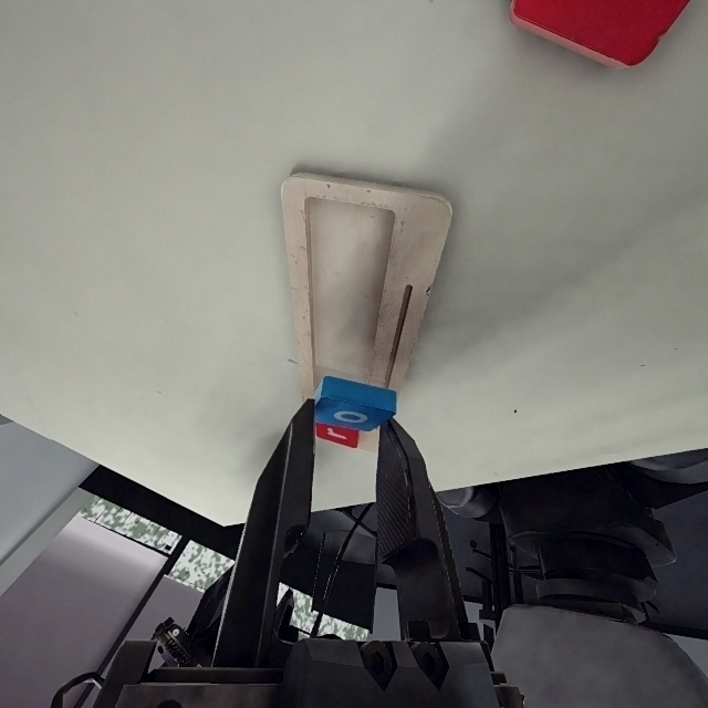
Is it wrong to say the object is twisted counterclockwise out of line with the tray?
Yes
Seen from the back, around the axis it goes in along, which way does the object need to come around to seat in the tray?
Counterclockwise
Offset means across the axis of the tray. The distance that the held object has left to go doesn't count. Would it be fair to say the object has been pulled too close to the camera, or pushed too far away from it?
pushed
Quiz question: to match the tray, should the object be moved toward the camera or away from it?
Toward it
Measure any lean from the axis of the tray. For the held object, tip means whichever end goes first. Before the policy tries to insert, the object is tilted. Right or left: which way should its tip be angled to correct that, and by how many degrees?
Right, 15 degrees
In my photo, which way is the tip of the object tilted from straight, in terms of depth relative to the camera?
Toward the camera
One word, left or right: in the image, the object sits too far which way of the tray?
right
